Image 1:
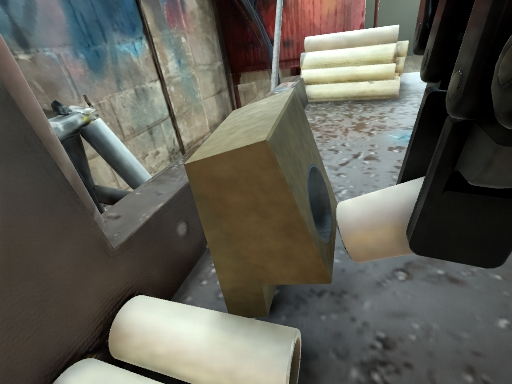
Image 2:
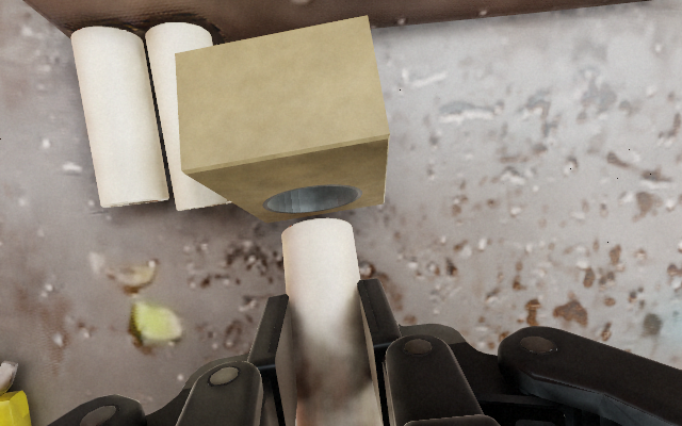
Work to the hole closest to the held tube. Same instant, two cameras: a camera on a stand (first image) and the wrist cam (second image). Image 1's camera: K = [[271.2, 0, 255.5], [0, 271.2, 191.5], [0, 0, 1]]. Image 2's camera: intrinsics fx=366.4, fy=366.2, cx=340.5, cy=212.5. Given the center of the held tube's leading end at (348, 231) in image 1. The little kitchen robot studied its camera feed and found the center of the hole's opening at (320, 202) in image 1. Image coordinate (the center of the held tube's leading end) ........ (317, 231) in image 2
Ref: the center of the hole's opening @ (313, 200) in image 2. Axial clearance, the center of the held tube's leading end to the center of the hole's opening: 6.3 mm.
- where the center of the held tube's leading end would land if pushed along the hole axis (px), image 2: (314, 211)

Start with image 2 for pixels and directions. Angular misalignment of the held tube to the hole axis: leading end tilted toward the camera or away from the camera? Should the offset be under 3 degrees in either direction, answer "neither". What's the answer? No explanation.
away

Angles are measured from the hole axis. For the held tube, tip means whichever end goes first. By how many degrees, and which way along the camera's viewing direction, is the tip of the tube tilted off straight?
9° away from the camera

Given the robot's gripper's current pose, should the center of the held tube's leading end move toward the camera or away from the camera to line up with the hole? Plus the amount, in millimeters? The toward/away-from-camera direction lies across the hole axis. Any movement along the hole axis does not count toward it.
toward, 13.6 mm

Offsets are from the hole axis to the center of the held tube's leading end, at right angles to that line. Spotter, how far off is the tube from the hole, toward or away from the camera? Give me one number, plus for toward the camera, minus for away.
-13.6 mm
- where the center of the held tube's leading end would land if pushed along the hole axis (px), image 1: (331, 233)
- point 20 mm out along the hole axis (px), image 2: (322, 271)
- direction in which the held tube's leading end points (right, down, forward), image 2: [-0.14, -0.92, 0.37]
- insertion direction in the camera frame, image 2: [-0.14, -0.97, 0.22]
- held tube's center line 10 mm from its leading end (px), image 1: (377, 225)
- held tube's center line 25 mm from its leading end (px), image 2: (326, 311)
